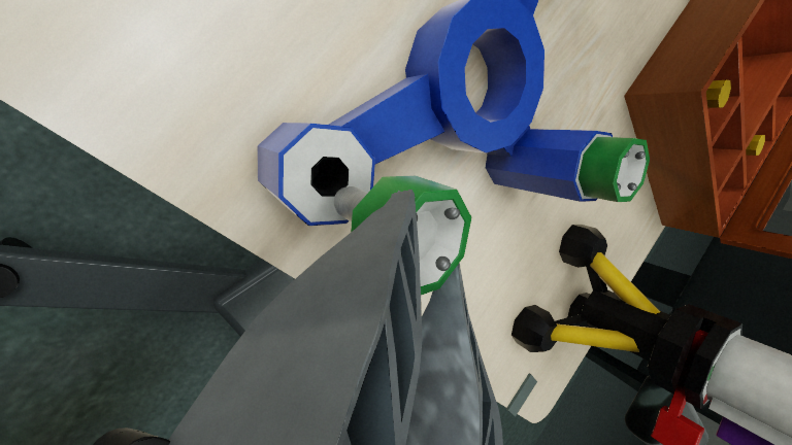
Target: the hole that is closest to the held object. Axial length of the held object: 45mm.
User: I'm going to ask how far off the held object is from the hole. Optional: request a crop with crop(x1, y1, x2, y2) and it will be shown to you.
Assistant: crop(290, 140, 410, 260)
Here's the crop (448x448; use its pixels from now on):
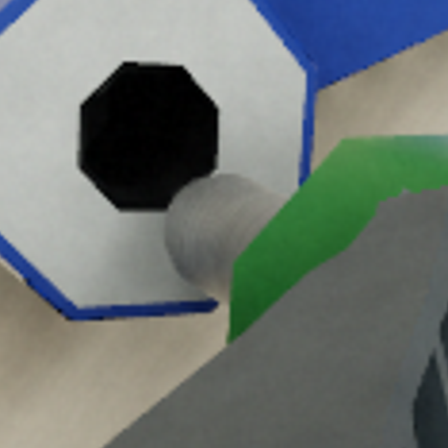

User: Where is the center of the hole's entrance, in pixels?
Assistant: [150, 138]

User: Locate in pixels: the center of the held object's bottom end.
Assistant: [205, 224]

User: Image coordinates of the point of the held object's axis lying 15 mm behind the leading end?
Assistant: [292, 270]

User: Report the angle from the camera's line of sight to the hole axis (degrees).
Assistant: 22°

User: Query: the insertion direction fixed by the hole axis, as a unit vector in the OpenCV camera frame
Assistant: [-0.52, -0.25, 0.82]

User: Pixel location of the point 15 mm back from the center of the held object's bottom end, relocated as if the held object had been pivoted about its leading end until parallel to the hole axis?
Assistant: [273, 257]

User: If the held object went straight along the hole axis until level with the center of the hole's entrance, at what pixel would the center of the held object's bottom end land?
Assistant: [186, 214]

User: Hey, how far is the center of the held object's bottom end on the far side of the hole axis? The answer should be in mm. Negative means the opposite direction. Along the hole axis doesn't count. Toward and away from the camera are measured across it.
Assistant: +6.7

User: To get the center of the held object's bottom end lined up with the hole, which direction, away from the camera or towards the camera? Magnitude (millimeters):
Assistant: towards, 6.7 mm

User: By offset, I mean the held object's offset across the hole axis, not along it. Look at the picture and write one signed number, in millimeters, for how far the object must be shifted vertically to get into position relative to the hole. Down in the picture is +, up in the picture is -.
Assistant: -5.4 mm

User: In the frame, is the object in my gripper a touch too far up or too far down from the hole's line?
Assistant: down

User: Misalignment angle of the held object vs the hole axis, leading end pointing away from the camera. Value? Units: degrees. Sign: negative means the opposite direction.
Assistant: -9

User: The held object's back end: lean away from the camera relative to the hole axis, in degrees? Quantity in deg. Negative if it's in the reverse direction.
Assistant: +9

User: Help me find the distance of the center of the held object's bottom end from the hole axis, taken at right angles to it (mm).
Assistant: 8.6 mm
